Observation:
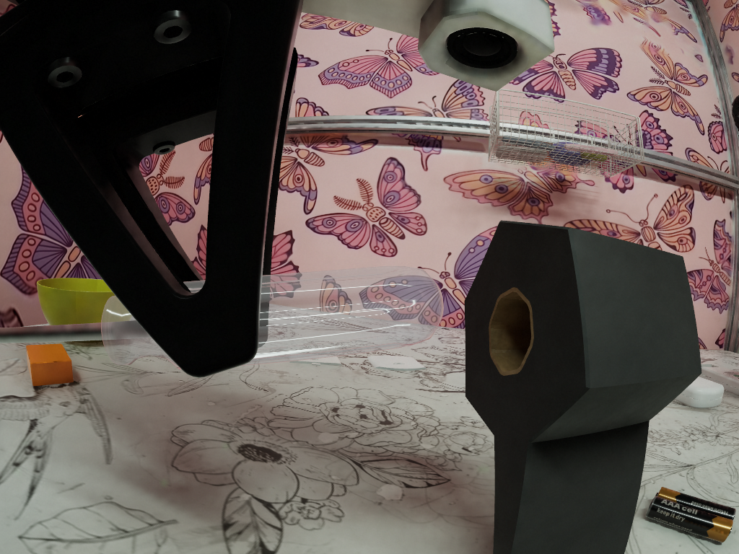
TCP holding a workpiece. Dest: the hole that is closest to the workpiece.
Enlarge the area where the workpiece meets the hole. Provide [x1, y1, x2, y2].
[200, 60, 590, 450]
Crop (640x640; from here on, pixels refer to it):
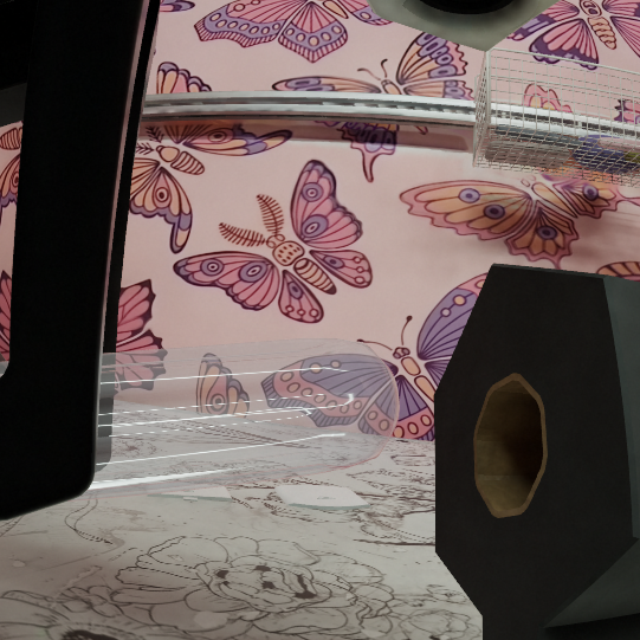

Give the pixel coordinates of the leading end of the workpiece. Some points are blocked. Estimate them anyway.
(389, 397)

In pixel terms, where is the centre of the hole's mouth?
(506, 446)

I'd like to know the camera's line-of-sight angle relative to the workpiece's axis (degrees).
65 deg

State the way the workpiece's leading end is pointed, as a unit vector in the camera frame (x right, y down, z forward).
[0.97, -0.08, 0.24]

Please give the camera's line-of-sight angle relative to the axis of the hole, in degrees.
59 deg

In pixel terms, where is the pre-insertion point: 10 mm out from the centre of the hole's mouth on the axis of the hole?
(447, 443)

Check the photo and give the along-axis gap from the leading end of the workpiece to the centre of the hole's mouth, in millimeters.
18.5 mm

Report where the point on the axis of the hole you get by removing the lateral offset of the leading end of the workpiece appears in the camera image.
(391, 440)

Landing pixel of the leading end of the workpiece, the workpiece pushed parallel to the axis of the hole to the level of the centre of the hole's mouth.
(501, 406)

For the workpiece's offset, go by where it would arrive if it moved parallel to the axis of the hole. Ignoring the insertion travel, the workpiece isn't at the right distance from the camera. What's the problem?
It's too far from the camera.

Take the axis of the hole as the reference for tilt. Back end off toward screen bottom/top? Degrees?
Toward screen bottom, 11°

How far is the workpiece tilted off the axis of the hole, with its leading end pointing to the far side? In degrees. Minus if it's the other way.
5

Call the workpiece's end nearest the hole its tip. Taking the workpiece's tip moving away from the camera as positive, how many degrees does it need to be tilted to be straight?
-5°

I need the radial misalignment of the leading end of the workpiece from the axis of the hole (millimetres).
6.3 mm
